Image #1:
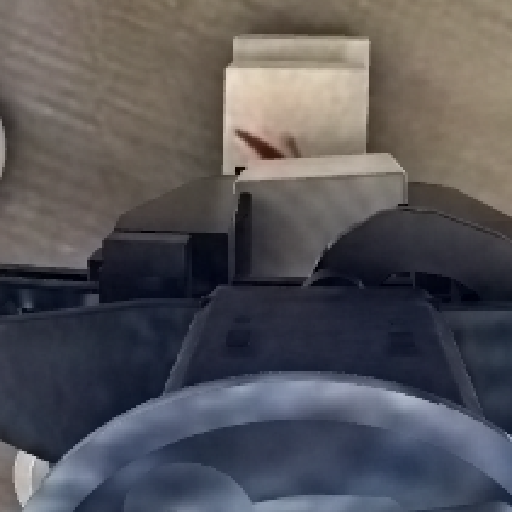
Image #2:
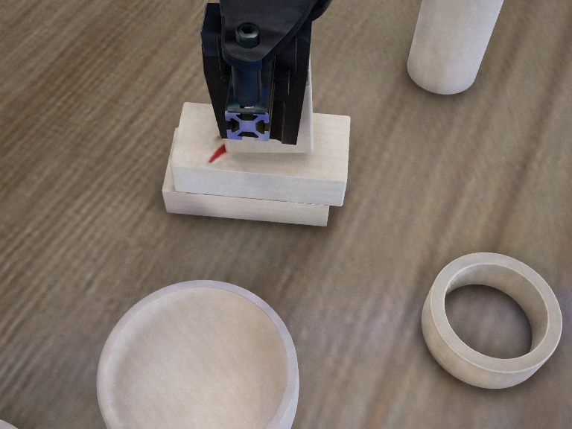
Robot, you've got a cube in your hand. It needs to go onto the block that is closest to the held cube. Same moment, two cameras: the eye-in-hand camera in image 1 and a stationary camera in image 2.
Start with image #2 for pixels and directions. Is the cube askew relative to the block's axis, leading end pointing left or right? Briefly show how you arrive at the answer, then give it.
Leading end at (270, 121)
10 mm back along its center line: (267, 101)
If it were straight, that would be at (270, 101)
The difference has a component of 2.6 px left
At about 3.01 px/mm, that's 2.6 / 3.01 = 0.9 mm
Its back end leans asin(0.9 / 10) = 5° that way, so its leading end points right
=> Right

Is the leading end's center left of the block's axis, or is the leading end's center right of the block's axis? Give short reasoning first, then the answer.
Leading end at (270, 121), block at (262, 139)
Gap along the axis ≈ 3.5 mm
Pushed straight on, it lands at (270, 127)
Its miss has a component of 7.7 px right
Scale that way ≈ 2.89 px/mm
Offset = 7.7 / 2.89 = 2.7 mm
=> Right

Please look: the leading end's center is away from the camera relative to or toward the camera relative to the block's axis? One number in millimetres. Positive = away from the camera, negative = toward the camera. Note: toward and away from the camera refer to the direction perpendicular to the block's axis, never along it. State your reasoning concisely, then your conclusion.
Image #2: leading end at (270, 121), block at (262, 139)
Image #1: leading end at (319, 229), block at (292, 213)
Let g be the gap along the axis, d the offset away from image #2's camera, and s the offset to the right in image #2
s ≈ 2.7 mm
In image #2 it looks 6.3 mm out along the axis: 0.63 g + 0.78 d - 0.01 s = 6.3
In image #1 it looks 5.7 mm across the axis (right is positive): 0.97 d + 0.23 s = 5.7
Solving: g = 3.6 mm, d = 5.2 mm
=> +5.2

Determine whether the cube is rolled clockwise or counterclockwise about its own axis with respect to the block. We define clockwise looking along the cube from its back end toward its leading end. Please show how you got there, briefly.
Across its leading end, its midline runs from (226, 121) to (314, 120)
Matched to the block, that would run from (227, 119) to (313, 122)
So it's rolled about 3° counterclockwise
=> Counterclockwise

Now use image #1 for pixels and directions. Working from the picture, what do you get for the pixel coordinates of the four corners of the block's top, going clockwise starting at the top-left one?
(223, 63), (371, 69), (358, 351), (219, 345)

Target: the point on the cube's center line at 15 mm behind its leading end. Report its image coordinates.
(318, 244)

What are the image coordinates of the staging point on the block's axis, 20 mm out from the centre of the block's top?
(288, 241)

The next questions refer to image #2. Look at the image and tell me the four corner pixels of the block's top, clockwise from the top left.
(183, 100), (351, 115), (347, 181), (168, 165)

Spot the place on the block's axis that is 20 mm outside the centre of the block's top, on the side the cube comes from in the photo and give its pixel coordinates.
(262, 99)

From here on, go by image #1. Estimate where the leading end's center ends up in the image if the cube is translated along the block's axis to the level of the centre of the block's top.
(319, 224)
